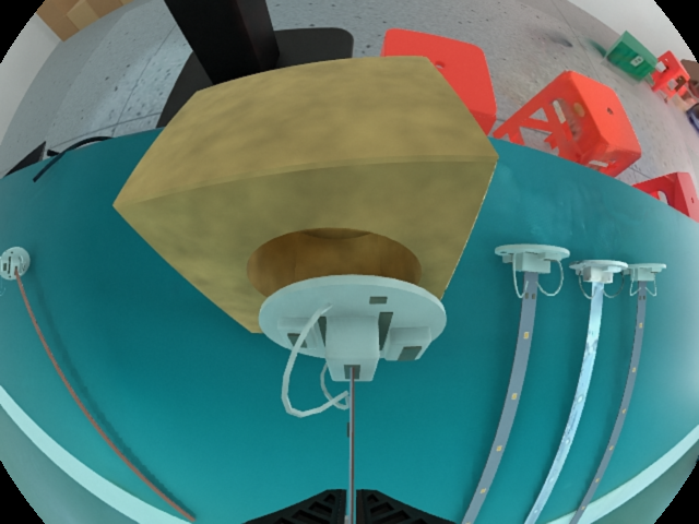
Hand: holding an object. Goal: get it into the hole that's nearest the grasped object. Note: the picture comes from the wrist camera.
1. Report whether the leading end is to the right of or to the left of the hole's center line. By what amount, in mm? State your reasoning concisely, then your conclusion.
Leading end at (352, 324), hole at (333, 282)
Gap along the axis ≈ 11.4 mm
Pushed straight in, it lands at (351, 281)
Its miss has a component of 17.8 px to the right
Scale that way ≈ 4.04 px/mm
Offset = 17.8 / 4.04 = 4.4 mm
So: right, 4.4 mm
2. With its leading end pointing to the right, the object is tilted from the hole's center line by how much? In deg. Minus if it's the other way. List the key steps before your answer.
Leading end at (352, 324)
30 mm back along its center line: (351, 460)
If it were straight, that would be at (354, 458)
The difference has a component of 3.5 px to the left
At about 5.04 px/mm, that's 3.5 / 5.04 = 0.7 mm
Its back end leans asin(0.7 / 30) = 1° that way, so its leading end points to the right
So: 1
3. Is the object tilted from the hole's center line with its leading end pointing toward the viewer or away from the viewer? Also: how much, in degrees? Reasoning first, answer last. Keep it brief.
If it were straight, the object would be seen about 71° from end-on
It's seen about 66° from end-on
Its back end leans 71 - 66 = 5° toward the viewer, so its leading end points away from the viewer
So: away, 5°
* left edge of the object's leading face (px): (262, 321)
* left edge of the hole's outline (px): (249, 281)
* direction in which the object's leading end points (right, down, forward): [0.01, -0.80, 0.60]
